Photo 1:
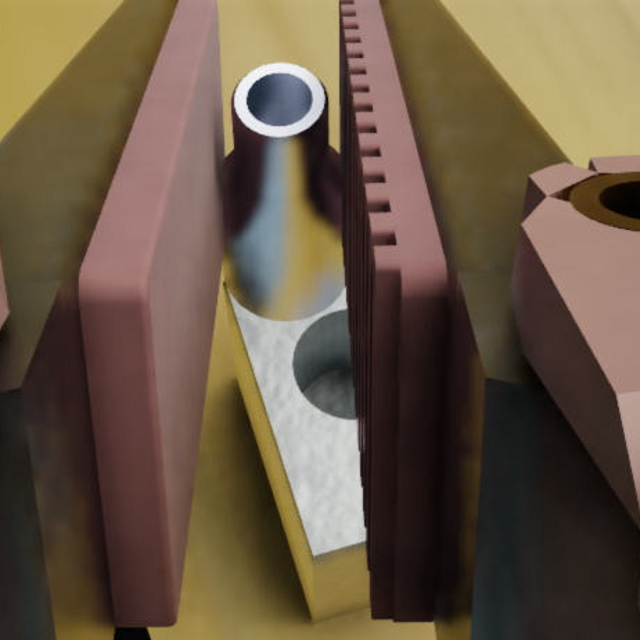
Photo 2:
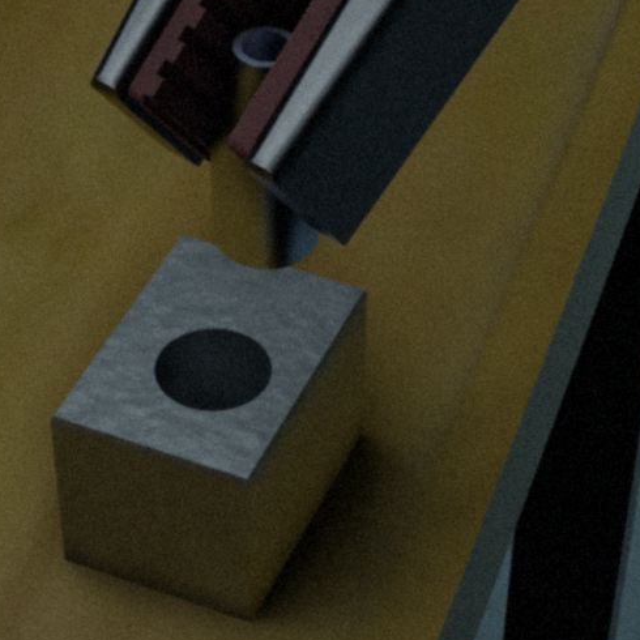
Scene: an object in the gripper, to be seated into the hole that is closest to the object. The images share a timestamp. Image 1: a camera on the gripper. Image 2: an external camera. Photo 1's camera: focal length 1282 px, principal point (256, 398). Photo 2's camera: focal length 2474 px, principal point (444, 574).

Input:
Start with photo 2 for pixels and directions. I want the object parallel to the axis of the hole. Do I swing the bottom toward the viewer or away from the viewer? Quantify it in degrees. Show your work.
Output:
If it were straight, the object would be seen about 49° from end-on
It's seen about 49° from end-on
Its top leans 49 - 49 = 0°
So: 0 degrees
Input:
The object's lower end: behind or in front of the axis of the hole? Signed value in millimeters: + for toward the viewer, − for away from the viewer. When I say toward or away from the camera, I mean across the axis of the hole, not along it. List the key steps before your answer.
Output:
Photo 2: bottom at (266, 235), hole at (213, 369)
Photo 1: bottom at (286, 267), hole at (354, 363)
Let g be the gap along the axis, d the offset away from photo 2's camera, and s the offset to the right in photo 2
s ≈ 6.3 mm
In photo 2 it looks 14.4 mm out along the axis: 0.71 g + 0.7 d - 0.01 s = 14.4
In photo 1 it looks 8.5 mm out along the axis: 0.45 g - 0.62 d - 0.64 s = 8.5
Solving: g = 23.5 mm, d = -3.2 mm
So: 3.2
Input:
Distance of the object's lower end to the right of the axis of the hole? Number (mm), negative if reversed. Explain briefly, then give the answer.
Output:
Bottom at (266, 235), hole at (213, 369)
Gap along the axis ≈ 23.5 mm
Pushed straight in, it lands at (268, 388)
Its miss has a component of 54.2 px to the right
Scale that way ≈ 8.62 px/mm
Offset = 54.2 / 8.62 = 6.3 mm
So: 6.3
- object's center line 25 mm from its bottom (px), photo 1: (279, 99)
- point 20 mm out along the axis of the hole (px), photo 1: (359, 269)
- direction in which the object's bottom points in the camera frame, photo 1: [0.04, 0.41, 0.91]
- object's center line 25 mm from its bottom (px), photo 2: (265, 46)
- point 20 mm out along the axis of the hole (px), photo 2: (209, 239)
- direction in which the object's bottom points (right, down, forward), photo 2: [-0.05, 0.66, 0.75]
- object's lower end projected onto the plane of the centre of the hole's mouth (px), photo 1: (292, 378)
